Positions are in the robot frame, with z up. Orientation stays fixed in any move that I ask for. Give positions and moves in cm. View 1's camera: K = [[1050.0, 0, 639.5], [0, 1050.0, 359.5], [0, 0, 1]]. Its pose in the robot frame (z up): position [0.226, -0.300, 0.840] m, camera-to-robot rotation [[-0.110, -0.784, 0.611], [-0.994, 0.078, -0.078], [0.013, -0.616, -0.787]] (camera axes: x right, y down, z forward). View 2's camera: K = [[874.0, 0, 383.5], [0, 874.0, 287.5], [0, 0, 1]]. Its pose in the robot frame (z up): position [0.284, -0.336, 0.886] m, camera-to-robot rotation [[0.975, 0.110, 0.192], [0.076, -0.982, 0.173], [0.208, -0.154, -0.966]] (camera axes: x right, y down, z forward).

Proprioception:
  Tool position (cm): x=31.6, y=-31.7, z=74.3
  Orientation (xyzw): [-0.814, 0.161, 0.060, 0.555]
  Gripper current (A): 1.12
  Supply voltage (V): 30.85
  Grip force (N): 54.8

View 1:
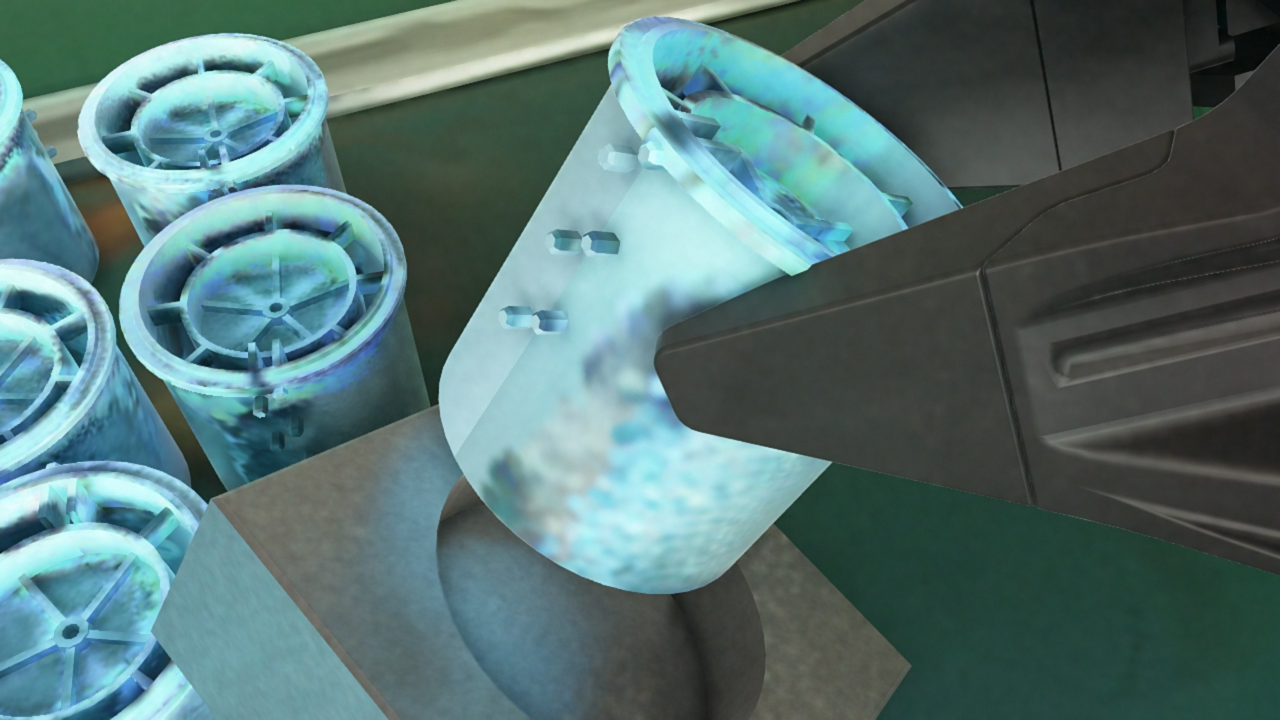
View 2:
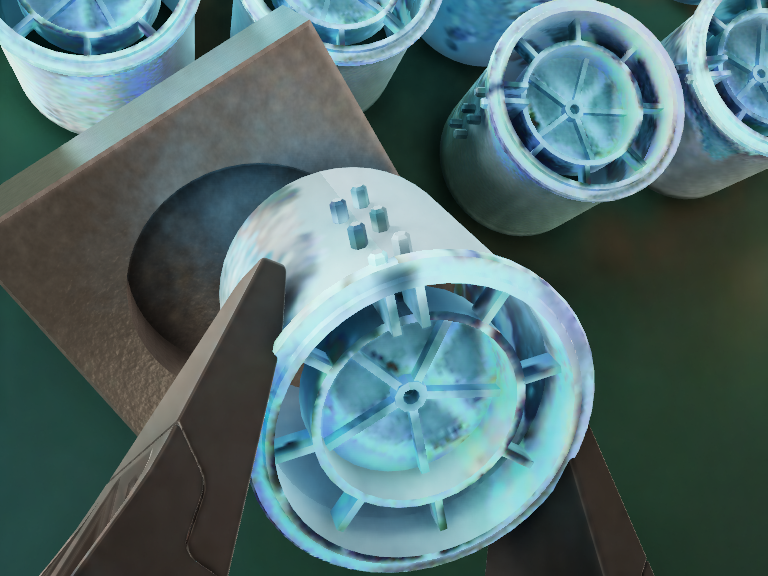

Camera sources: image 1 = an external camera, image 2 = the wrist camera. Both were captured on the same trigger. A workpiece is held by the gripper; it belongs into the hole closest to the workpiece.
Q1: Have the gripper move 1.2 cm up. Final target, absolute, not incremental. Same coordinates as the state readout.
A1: x=31.6, y=-31.7, z=75.5
